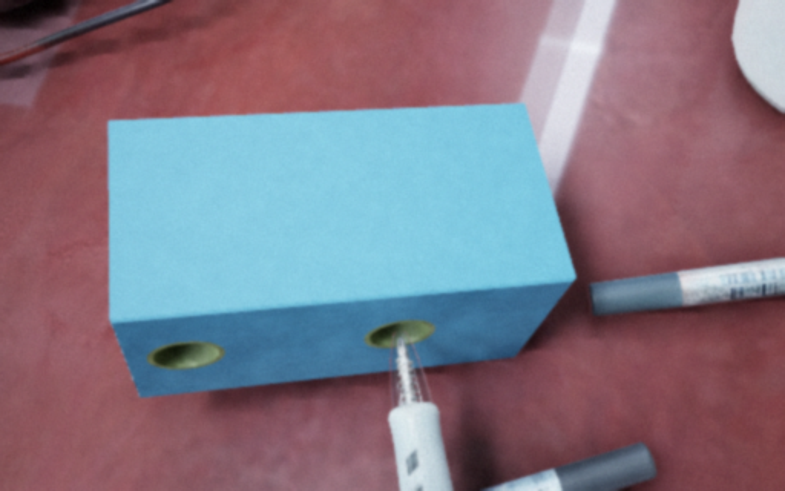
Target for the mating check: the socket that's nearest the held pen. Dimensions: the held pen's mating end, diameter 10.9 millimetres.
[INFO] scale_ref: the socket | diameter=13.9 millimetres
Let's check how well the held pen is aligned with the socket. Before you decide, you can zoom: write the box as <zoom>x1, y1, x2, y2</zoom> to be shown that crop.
<zoom>250, 251, 490, 491</zoom>
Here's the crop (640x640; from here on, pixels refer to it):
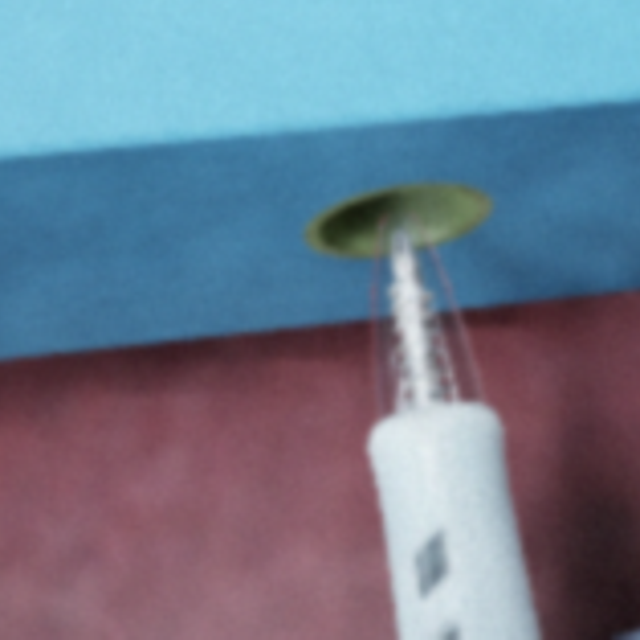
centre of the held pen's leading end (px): (397, 216)
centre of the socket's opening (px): (398, 221)
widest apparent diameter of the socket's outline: 163 px
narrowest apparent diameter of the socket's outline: 58 px
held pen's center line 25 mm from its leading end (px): (449, 517)
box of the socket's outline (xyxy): [317, 188, 478, 252]
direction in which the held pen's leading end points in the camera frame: [-0.16, -0.89, 0.42]
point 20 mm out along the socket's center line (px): (439, 451)
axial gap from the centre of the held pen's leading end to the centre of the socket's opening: 1.2 mm
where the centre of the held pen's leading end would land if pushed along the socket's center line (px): (395, 202)
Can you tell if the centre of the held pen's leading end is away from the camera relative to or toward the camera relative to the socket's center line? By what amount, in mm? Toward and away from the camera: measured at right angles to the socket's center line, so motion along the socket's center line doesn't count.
toward, 4.6 mm
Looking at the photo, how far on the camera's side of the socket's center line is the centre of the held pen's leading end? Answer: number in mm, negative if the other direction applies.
4.6
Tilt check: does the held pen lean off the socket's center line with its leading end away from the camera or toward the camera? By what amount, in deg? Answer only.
toward, 2 degrees
